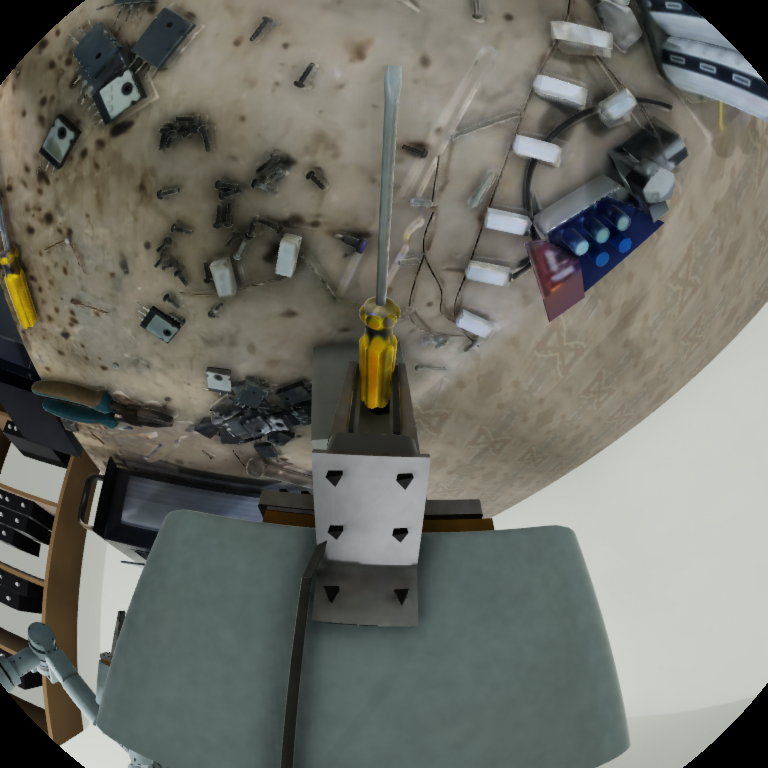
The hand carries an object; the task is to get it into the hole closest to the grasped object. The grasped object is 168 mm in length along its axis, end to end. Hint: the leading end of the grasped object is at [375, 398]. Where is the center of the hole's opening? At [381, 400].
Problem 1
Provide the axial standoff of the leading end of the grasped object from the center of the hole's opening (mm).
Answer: 9.2
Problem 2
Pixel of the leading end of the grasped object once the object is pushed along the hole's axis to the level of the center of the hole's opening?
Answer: [375, 407]
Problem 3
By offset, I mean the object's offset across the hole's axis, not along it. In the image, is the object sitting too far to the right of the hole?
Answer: No
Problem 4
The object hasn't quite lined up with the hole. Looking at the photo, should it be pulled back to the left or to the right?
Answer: It should be pulled back to the right.
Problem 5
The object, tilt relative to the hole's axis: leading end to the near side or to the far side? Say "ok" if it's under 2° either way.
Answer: ok
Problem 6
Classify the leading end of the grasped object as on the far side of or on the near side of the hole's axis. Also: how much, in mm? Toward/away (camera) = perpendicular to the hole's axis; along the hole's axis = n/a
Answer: 5.7 mm to the near side
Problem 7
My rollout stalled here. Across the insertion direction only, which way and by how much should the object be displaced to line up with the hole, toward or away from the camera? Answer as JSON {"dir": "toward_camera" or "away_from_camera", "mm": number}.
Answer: {"dir": "away_from_camera", "mm": 5.7}
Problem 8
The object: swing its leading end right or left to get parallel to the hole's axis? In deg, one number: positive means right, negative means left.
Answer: 1
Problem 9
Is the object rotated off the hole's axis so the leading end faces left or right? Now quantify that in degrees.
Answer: 1° left
